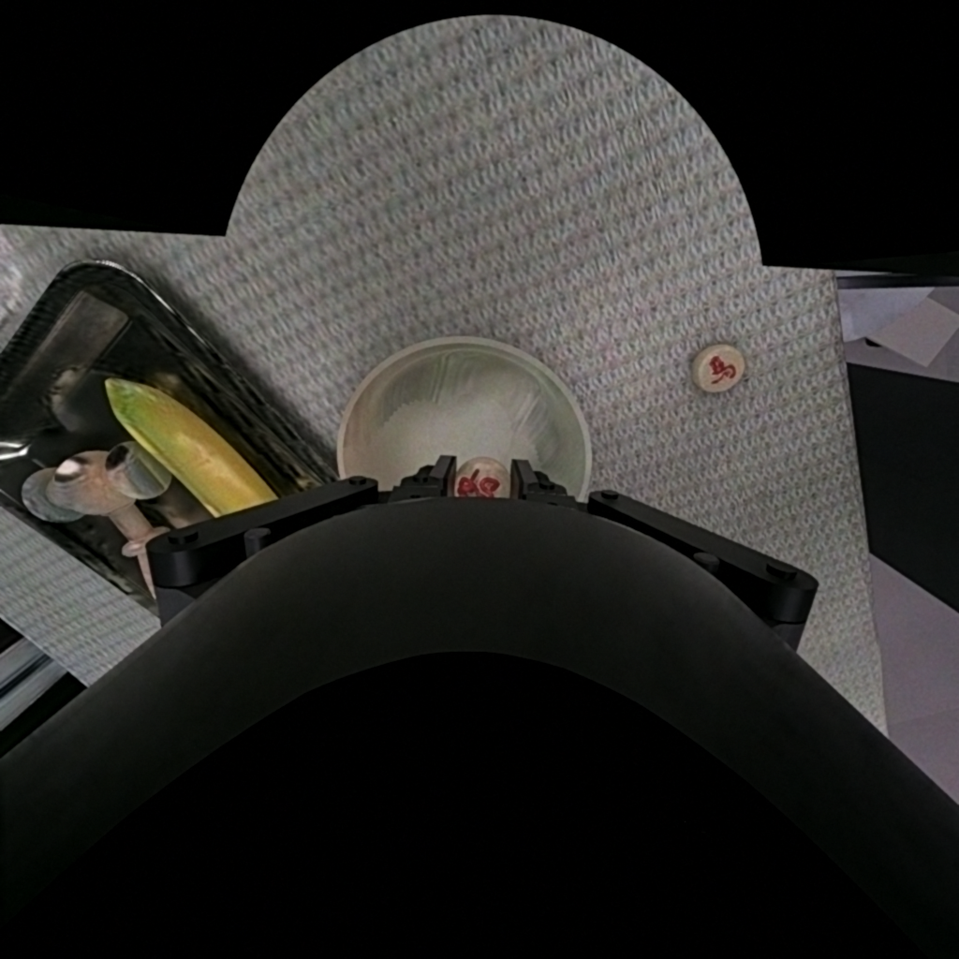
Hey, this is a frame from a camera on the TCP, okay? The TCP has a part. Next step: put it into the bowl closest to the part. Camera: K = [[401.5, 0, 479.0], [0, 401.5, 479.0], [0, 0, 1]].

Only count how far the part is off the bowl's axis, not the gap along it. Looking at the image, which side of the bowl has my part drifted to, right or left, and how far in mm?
Right, 9.3 mm
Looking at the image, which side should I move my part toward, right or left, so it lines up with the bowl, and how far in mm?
Left, 9.3 mm
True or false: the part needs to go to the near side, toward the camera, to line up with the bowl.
False
